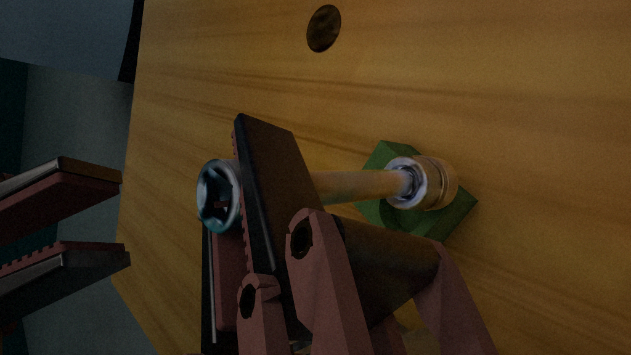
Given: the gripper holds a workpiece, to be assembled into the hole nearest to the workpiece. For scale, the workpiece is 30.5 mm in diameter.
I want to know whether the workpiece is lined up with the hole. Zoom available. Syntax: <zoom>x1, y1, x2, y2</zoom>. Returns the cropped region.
<zoom>301, 0, 631, 330</zoom>
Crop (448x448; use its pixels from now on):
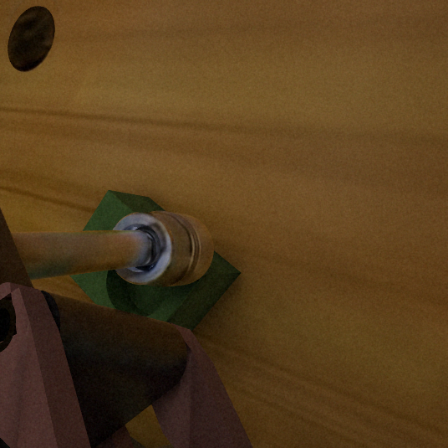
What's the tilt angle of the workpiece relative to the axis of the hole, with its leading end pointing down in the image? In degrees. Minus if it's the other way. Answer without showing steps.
0
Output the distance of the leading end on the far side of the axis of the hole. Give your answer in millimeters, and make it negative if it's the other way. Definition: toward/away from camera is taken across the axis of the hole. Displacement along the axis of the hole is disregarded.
-25
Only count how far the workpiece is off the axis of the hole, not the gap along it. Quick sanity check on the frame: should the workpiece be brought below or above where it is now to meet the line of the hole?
Below
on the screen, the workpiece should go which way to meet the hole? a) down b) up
a
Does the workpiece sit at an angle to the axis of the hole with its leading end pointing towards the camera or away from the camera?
away
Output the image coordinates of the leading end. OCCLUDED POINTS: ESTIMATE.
x=178, y=249
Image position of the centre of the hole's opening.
x=134, y=284
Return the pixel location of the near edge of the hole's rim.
x=165, y=284
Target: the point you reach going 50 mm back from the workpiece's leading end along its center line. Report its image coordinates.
x=119, y=247
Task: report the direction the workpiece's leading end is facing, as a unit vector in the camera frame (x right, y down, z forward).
[0.67, 0.03, 0.75]
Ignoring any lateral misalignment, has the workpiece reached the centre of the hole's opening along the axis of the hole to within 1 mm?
no
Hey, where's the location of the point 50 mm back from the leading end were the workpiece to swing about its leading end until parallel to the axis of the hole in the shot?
x=111, y=246
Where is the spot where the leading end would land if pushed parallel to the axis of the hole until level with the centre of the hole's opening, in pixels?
x=183, y=249
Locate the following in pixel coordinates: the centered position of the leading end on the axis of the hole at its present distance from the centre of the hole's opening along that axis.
x=129, y=284
